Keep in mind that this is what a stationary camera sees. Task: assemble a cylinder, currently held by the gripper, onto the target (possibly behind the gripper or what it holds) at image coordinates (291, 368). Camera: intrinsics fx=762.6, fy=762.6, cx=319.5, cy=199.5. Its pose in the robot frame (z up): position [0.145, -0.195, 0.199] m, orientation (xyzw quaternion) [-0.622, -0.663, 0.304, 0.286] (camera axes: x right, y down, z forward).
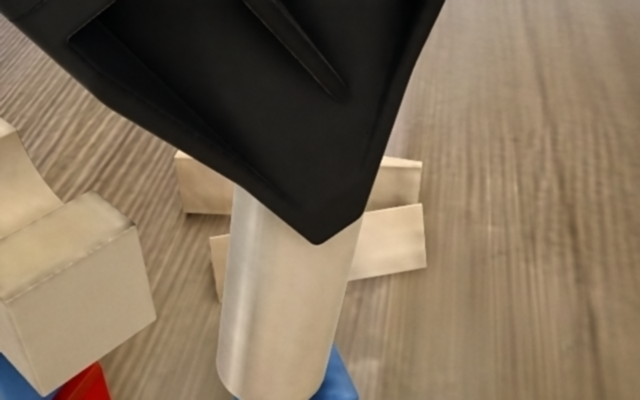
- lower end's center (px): (271, 363)
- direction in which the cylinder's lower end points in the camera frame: [-0.15, 0.78, 0.61]
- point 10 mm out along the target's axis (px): (290, 345)
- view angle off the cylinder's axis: 40°
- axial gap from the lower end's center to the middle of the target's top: 4.1 mm
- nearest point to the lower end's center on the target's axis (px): (291, 358)
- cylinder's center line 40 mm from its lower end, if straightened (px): (264, 256)
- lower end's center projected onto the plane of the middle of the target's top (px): (271, 373)
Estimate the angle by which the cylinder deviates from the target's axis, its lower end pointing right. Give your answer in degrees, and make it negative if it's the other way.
-9
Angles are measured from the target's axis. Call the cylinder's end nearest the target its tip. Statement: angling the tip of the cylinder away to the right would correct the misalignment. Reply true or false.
true
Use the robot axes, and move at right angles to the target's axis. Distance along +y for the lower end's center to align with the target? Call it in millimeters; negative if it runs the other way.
5.1
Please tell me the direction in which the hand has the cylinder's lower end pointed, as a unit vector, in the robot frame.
[0.05, -0.15, -0.99]
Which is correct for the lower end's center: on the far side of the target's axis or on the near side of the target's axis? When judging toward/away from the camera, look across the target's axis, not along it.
near side
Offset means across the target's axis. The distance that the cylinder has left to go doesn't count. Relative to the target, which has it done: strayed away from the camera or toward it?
toward
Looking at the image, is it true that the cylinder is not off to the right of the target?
Yes
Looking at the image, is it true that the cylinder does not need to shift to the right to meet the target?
No
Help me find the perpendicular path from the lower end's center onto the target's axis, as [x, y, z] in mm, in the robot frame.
[-1.9, 5.1, 0.0]
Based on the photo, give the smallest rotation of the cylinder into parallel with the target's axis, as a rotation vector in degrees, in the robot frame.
[8, 3, 0]
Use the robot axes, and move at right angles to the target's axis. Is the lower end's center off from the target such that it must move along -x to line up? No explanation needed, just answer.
yes
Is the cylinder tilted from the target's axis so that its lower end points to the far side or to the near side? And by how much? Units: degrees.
near side, 2°
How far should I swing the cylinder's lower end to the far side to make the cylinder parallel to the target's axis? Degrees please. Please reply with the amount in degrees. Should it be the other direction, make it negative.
2
